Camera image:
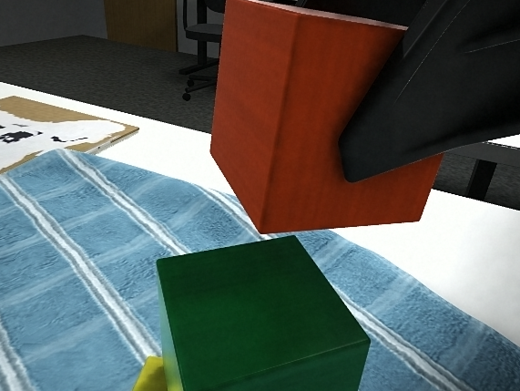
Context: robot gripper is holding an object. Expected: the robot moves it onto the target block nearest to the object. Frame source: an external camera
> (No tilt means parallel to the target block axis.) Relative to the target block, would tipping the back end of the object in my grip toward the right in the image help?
No
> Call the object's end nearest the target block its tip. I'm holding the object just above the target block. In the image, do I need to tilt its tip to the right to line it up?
Yes
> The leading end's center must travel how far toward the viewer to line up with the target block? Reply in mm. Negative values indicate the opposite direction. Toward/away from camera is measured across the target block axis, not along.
+22.5
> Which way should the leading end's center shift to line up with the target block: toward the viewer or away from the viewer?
Toward
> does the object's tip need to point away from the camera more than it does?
yes
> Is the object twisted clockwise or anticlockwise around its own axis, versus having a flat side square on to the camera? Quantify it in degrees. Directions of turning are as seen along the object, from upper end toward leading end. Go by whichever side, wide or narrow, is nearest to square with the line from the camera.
32 deg anticlockwise
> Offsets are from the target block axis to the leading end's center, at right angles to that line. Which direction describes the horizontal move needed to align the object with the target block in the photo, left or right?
Left
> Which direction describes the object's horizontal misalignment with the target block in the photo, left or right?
Right
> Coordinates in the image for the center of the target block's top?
(253, 294)
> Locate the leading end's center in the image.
(305, 185)
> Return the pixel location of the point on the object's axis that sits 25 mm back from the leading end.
(322, 108)
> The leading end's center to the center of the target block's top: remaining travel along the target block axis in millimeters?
26.0 mm
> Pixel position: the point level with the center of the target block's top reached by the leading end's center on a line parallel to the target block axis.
(297, 251)
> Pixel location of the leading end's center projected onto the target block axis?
(259, 221)
